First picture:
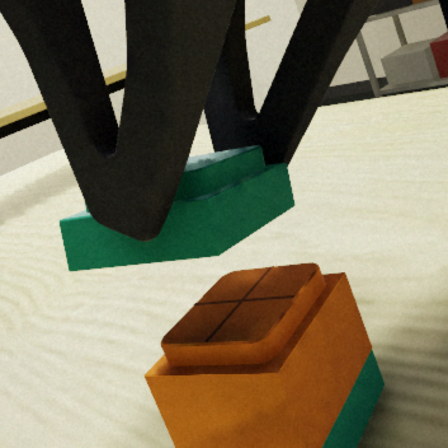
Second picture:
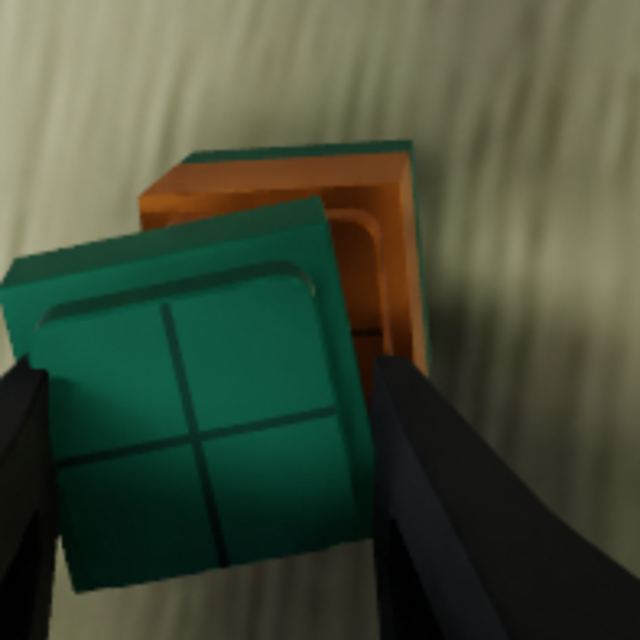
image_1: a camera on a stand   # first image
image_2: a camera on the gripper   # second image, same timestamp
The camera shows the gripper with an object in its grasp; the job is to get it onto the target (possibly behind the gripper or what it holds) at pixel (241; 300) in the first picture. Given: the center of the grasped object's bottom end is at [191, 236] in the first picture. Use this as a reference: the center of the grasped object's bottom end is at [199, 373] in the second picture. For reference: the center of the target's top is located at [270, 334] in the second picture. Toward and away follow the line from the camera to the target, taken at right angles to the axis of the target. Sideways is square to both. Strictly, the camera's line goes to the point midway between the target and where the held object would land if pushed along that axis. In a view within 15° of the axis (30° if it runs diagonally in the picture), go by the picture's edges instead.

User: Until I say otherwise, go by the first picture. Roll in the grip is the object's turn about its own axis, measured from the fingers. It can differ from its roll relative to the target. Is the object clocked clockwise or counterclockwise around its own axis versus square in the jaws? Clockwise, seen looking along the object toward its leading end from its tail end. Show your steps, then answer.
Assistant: Across its leading end, its midline runs from [125, 243] to [262, 227]
Square in the fingers, that would run from [137, 238] to [251, 233]
So it's rolled about 12° counterclockwise
=> Counterclockwise

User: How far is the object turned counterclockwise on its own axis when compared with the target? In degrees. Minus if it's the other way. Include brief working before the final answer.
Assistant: Across its leading end, its midline runs from [125, 243] to [262, 227]
Matched to the target, that would run from [131, 241] to [257, 230]
So it's rolled about 6° counterclockwise
=> 6

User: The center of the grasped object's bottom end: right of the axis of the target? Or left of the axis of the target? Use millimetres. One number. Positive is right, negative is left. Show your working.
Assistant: Leading end at [191, 236], target at [241, 300]
Gap along the axis ≈ 17.5 mm
Pushed straight on, it lands at [222, 313]
Its miss has a component of 23.0 px left
Scale that way ≈ 5.16 px/mm
Offset = 23.0 / 5.16 = 4.5 mm
=> -4.5

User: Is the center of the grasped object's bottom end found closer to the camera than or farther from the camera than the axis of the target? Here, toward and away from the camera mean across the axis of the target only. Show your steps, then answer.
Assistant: The first picture: leading end at [191, 236], target at [241, 300]
The second picture: leading end at [199, 373], target at [270, 334]
Let g be the gap along the axis, d the offset away from the first picture's camera, and s the offset to the right in the first picture
s ≈ -4.5 mm
In the first picture it looks 15.2 mm out along the axis: 0.91 g + 0.41 d + 0.01 s = 15.2
In the second picture it looks 6.8 mm out along the axis: 0.37 g - 0.89 d + 0.26 s = 6.8
Solving: g = 17.5 mm, d = -1.7 mm
=> Closer

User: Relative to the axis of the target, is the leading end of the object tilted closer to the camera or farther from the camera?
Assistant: Closer
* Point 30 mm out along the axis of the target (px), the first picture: [189, 167]
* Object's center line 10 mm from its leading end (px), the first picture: [180, 186]
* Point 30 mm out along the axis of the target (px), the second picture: [215, 445]
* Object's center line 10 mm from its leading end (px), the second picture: [196, 416]
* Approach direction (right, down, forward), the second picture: [0.23, -0.13, 0.96]
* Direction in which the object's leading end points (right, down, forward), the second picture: [0.03, -0.16, 0.99]
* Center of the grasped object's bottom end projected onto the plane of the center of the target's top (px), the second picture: [233, 317]
